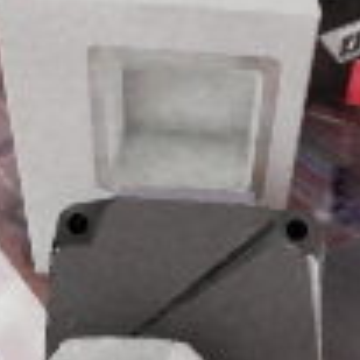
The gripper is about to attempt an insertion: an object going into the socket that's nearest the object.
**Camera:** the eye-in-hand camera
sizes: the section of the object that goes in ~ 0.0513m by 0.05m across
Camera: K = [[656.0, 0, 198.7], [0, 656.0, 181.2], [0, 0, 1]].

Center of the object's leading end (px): [181, 228]
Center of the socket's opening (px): [181, 130]
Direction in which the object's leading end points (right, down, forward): [0.00, -0.71, 0.71]
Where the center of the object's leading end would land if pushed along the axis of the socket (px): [184, 203]
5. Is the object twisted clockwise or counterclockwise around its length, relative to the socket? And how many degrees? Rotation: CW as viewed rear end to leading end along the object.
0°
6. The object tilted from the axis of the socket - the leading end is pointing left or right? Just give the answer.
Left
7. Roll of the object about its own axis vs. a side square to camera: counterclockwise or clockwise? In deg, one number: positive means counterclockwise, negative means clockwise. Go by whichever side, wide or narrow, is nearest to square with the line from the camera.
-1
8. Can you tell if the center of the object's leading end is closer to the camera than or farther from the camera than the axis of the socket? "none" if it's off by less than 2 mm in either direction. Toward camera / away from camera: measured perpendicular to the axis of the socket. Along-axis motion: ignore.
Farther
